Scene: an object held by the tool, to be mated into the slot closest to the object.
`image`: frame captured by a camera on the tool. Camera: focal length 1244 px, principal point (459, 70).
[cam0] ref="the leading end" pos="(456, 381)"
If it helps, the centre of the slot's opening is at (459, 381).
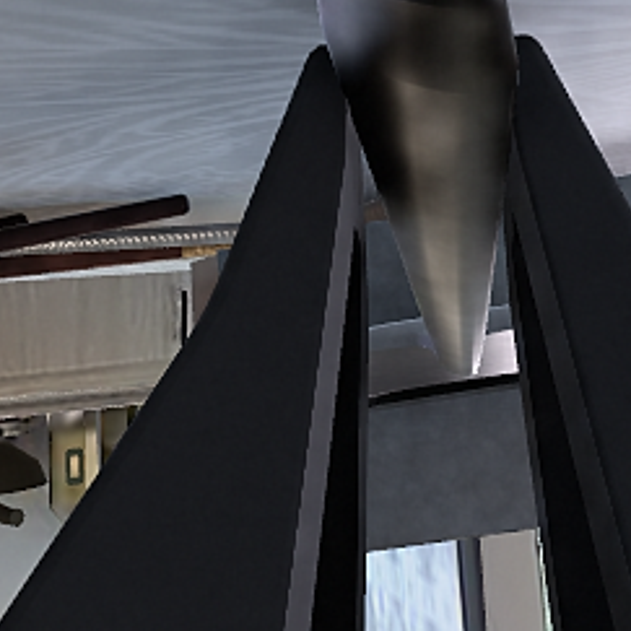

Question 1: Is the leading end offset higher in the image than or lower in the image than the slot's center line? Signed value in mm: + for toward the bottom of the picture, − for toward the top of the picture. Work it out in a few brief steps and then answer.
Leading end at (456, 381), slot at (459, 381)
Gap along the axis ≈ 7.2 mm
Pushed straight in, it lands at (464, 378)
Its miss has a component of 3.3 px toward the top of the picture
Scale that way ≈ 5.69 px/mm
Offset = 3.3 / 5.69 = 0.6 mm
Final answer: -0.6
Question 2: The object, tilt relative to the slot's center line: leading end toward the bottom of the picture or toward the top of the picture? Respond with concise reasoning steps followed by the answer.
Leading end at (456, 381)
50 mm back along its center line: (450, 328)
If it were straight, that would be at (387, 410)
The difference has a component of 82.4 px toward the top of the picture
At about 7.5 px/mm, that's 82.4 / 7.5 = 11.0 mm
Its back end leans asin(11.0 / 50) = 13° that way, so its leading end points toward the bottom of the picture
Final answer: Down
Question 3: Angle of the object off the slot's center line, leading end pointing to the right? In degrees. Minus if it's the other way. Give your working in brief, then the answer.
Leading end at (456, 381)
50 mm back along its center line: (450, 328)
If it were straight, that would be at (387, 410)
The difference has a component of 59.0 px to the right
At about 7.14 px/mm, that's 59.0 / 7.14 = 8.3 mm
Its back end leans asin(8.3 / 50) = 10° that way, so its leading end points to the left
Final answer: -10
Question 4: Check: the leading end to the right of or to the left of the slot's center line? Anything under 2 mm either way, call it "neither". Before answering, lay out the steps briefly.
Leading end at (456, 381), slot at (459, 381)
Gap along the axis ≈ 7.2 mm
Pushed straight in, it lands at (464, 378)
Its miss has a component of 4.1 px to the right
Scale that way ≈ 5.45 px/mm
Offset = 4.1 / 5.45 = 0.8 mm
Final answer: neither
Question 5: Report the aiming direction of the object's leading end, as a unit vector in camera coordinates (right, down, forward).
[0.02, 0.38, 0.93]
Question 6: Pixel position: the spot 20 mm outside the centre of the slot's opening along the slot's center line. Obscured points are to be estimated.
(437, 391)
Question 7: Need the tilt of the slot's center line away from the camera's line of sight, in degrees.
12°
